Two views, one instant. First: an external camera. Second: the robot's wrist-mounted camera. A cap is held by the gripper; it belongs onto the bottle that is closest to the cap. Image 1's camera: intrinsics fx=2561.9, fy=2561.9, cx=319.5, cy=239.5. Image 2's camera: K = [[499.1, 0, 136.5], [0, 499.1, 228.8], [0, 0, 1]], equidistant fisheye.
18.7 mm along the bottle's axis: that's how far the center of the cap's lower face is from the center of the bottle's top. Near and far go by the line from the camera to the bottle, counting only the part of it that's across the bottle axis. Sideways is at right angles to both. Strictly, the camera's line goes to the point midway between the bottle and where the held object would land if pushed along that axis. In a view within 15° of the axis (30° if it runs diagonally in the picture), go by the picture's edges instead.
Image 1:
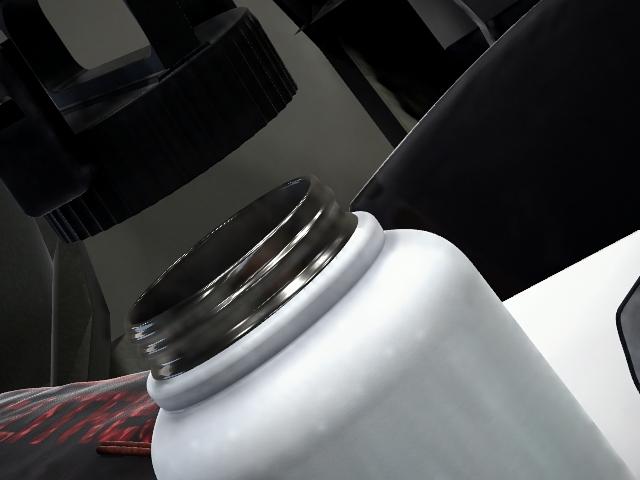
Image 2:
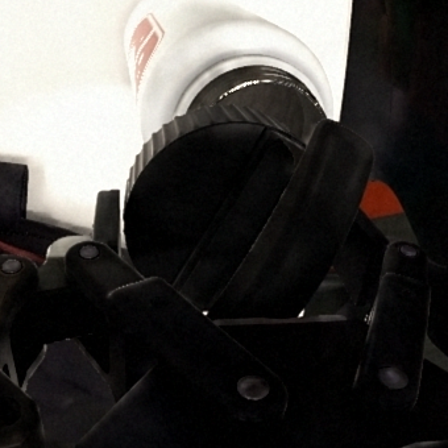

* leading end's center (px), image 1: x=179, y=164
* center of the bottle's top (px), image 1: x=218, y=249
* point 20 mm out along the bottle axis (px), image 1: x=165, y=183
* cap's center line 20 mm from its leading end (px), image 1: x=134, y=95
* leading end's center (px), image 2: x=220, y=196
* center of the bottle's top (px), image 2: x=263, y=150
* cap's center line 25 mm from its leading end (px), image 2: x=234, y=230
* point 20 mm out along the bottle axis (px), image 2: x=278, y=173
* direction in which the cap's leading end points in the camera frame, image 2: [-0.02, -0.48, 0.88]
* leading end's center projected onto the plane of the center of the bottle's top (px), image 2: x=211, y=173
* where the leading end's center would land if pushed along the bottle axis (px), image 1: x=227, y=224

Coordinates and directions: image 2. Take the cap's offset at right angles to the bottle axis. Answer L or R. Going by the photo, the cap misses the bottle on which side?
L

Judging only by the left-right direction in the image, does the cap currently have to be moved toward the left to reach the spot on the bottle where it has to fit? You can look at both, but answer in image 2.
No

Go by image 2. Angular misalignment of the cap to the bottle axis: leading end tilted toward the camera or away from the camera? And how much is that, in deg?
away, 5°

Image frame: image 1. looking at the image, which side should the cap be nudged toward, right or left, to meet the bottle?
left

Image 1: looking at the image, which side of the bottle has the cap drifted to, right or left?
right
